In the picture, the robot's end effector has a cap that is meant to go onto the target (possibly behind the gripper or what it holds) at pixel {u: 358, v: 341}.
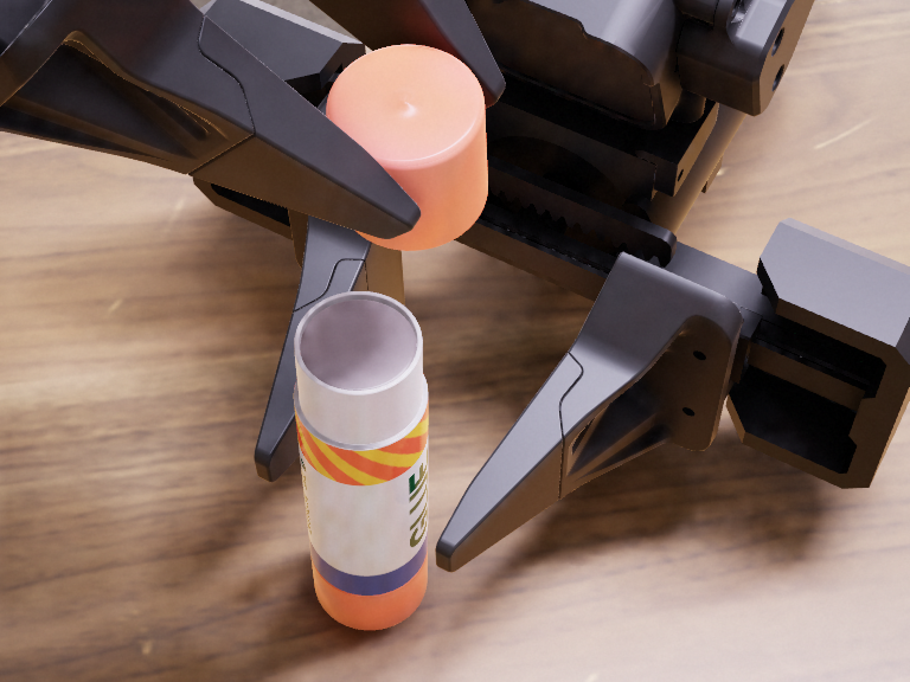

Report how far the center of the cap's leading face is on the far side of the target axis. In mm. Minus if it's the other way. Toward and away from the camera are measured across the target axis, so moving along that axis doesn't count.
11.8
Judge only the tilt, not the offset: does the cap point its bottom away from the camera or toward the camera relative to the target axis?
Away
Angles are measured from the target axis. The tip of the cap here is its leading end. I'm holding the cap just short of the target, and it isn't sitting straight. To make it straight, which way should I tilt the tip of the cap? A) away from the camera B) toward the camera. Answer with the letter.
B
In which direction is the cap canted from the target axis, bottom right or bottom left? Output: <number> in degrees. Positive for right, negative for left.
3
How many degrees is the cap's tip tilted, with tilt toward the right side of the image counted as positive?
3°
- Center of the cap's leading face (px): (412, 188)
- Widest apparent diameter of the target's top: 129 px
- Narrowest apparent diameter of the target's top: 103 px
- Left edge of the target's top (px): (293, 343)
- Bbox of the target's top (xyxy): [294, 290, 422, 394]
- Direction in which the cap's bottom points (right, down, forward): [0.03, 0.51, 0.86]
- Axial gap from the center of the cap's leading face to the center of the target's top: 30.3 mm
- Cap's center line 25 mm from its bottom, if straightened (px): (411, 90)
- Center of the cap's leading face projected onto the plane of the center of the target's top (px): (413, 290)
